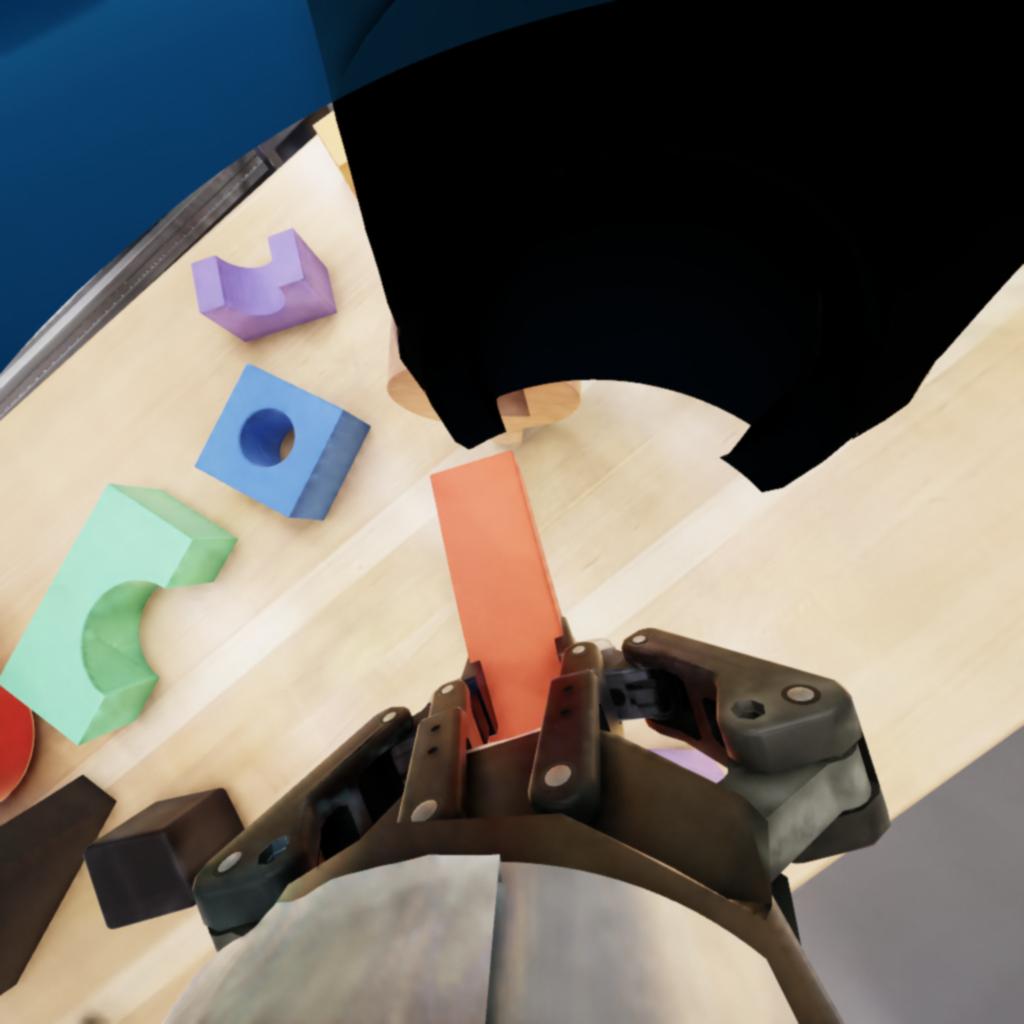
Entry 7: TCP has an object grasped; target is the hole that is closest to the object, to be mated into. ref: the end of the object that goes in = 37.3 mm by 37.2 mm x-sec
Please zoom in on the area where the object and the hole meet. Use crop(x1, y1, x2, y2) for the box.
crop(180, 320, 740, 880)
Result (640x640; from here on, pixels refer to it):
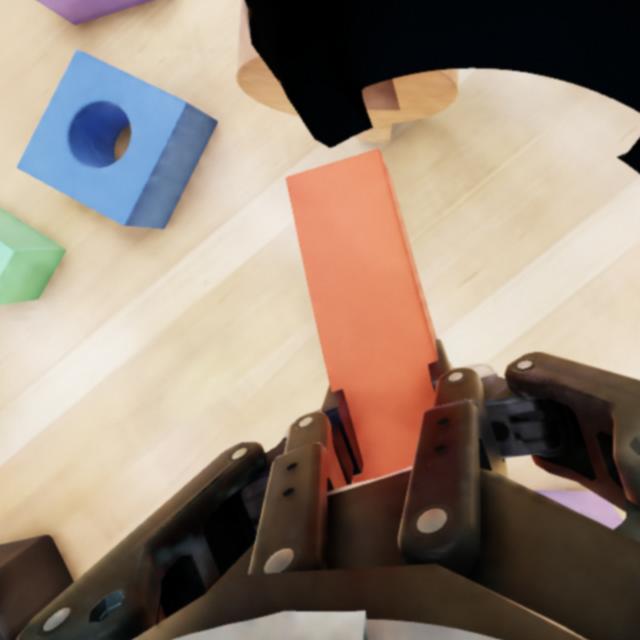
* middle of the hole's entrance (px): (348, 95)
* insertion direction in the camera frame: [0.04, -1.00, 0.06]

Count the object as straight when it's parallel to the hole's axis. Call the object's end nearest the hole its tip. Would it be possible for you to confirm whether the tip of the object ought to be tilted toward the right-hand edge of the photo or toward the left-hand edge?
It ought to be tilted toward the right-hand edge.

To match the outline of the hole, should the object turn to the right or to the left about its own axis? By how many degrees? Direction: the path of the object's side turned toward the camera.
right, 1 degree
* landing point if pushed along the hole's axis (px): (347, 94)

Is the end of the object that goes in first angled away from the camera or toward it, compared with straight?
away

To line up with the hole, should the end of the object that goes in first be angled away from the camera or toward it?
toward
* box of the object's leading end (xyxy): [284, 146, 392, 203]

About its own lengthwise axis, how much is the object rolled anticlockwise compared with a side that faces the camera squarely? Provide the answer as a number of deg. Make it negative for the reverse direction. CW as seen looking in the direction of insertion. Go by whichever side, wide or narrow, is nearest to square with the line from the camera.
+8
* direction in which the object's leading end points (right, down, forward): [-0.25, -0.93, 0.26]
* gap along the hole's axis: 34.4 mm

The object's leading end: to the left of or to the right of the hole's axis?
left
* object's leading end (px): (343, 177)
